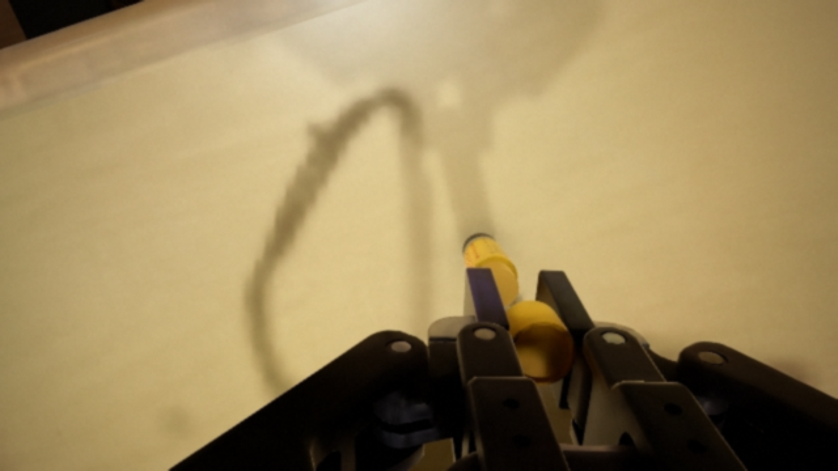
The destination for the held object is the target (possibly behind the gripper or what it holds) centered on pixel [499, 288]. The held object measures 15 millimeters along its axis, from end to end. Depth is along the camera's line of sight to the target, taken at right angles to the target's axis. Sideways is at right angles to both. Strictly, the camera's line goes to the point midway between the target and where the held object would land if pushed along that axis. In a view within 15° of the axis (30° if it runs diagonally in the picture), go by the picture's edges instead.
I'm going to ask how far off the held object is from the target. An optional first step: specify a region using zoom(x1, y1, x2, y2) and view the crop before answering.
zoom(440, 250, 580, 390)
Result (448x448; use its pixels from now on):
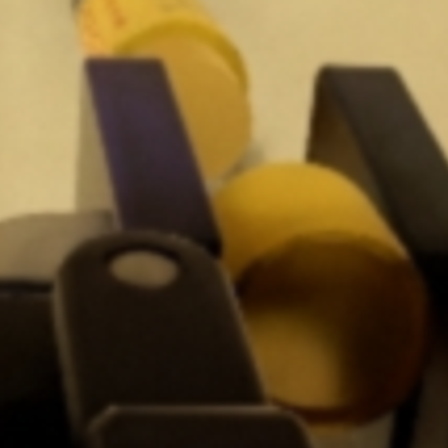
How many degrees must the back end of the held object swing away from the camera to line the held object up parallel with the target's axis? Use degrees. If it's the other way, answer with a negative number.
-4
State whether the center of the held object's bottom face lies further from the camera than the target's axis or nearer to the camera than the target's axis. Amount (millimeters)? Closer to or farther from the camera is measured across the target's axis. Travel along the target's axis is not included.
4.7 mm further
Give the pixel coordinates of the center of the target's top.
(190, 122)
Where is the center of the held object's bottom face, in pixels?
(285, 254)
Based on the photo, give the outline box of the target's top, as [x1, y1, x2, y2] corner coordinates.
[128, 62, 252, 182]
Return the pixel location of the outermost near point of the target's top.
(161, 68)
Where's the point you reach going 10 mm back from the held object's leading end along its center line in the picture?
(311, 305)
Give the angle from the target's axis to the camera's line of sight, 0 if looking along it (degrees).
15
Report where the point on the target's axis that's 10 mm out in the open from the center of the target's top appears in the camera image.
(204, 149)
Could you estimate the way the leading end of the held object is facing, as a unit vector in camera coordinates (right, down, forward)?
[0.00, -0.21, 0.98]
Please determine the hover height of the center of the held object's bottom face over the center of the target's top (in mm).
29.7
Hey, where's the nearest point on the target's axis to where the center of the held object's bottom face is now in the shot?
(236, 213)
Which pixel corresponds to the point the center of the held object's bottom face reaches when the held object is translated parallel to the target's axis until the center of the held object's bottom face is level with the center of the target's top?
(231, 156)
